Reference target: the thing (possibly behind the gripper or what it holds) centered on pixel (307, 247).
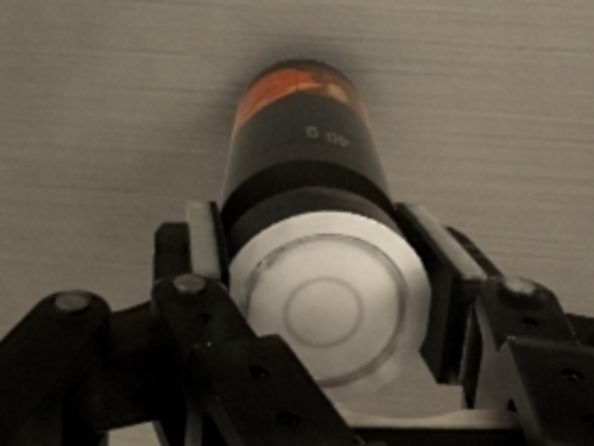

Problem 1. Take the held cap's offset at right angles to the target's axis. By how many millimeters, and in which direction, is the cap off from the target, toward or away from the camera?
2.3 mm away from the camera

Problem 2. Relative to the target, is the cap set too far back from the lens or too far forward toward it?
Too far back from the lens, 2.3 mm.

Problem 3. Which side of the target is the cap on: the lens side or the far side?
the far side

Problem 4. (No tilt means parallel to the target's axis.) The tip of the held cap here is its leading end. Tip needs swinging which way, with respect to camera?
Toward the camera.

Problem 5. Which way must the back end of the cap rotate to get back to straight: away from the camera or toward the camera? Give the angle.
Away from the camera, 3°

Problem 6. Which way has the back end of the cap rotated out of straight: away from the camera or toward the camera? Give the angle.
Toward the camera, 3°

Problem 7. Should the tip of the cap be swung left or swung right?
It should be swung right.

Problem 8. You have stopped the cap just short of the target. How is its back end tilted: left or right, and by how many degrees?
Right, 9°
